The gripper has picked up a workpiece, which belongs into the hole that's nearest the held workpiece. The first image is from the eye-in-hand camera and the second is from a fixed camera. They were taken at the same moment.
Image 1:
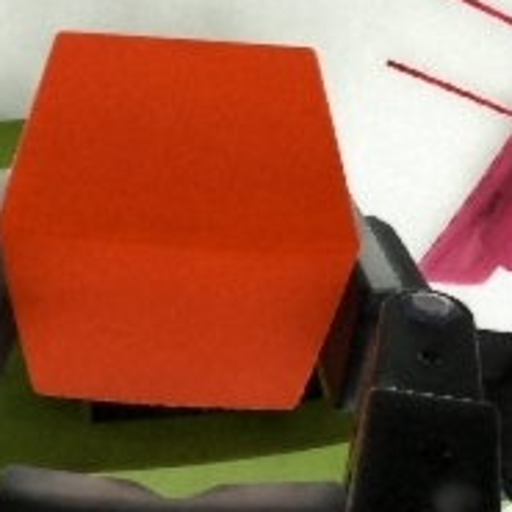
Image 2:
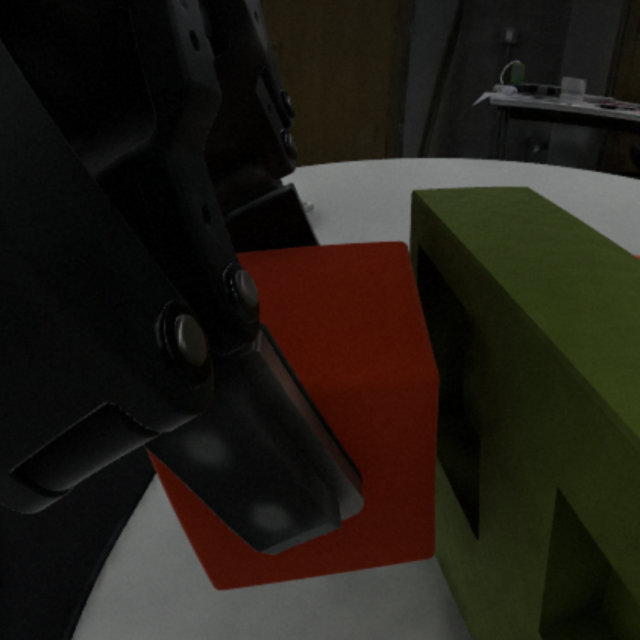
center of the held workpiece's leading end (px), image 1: (169, 302)
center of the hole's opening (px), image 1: (197, 311)
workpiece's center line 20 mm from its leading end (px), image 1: (174, 241)
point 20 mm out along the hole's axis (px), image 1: (194, 253)
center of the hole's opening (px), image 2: (443, 386)
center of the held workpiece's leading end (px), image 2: (417, 396)
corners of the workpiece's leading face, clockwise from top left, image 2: (408, 238), (441, 374), (437, 561), (403, 408)
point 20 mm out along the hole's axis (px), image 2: (356, 402)
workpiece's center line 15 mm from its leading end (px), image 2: (347, 404)
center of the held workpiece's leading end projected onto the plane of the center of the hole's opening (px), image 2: (450, 390)
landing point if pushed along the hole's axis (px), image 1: (171, 323)

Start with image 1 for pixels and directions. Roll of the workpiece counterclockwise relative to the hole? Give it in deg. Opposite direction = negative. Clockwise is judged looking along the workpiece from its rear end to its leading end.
-7

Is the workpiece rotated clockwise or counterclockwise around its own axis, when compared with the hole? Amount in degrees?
7 degrees clockwise

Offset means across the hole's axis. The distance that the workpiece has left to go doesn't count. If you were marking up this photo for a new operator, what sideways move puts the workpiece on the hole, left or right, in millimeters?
Right, 5.7 mm

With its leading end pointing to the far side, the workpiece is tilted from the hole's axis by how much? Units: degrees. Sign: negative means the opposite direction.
1

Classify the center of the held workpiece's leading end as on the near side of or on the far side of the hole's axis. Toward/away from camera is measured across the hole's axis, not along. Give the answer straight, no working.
near side
